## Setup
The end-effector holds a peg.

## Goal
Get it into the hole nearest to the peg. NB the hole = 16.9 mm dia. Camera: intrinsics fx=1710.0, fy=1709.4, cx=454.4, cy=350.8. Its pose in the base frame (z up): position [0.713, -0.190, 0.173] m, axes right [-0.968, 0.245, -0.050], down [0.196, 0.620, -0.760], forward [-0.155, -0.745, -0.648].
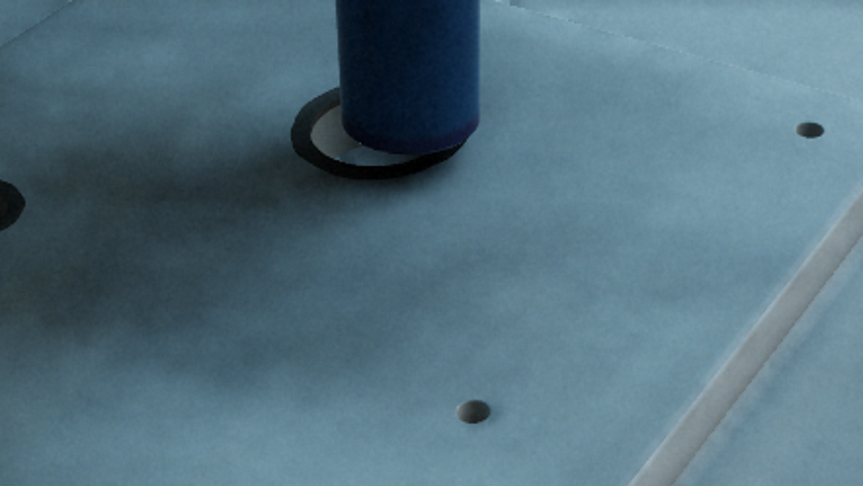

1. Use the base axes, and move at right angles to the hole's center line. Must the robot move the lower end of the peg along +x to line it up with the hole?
Yes
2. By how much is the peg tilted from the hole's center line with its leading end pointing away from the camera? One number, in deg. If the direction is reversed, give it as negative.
-3
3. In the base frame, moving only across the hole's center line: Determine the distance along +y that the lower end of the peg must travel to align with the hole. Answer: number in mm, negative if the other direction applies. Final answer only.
-7
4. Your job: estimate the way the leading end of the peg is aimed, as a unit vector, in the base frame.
[0.06, 0.05, -1.00]
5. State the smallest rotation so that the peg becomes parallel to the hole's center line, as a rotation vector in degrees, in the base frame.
[-3, 3, 0]
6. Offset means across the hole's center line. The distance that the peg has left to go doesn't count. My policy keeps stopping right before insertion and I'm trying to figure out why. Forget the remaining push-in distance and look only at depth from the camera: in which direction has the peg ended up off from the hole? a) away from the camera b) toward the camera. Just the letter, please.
b
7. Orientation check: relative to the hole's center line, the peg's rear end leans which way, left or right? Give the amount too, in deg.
Right, 3°
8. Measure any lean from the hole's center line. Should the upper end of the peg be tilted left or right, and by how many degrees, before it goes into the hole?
Left, 3 degrees
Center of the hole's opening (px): (381,125)
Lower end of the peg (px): (411,121)
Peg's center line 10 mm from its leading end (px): (408,43)
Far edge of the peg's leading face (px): (407,89)
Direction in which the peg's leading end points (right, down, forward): [0.01, 0.80, 0.60]
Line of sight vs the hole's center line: 57°
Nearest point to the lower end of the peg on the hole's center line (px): (378,97)
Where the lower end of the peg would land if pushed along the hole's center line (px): (413,151)
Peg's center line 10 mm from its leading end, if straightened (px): (405,46)
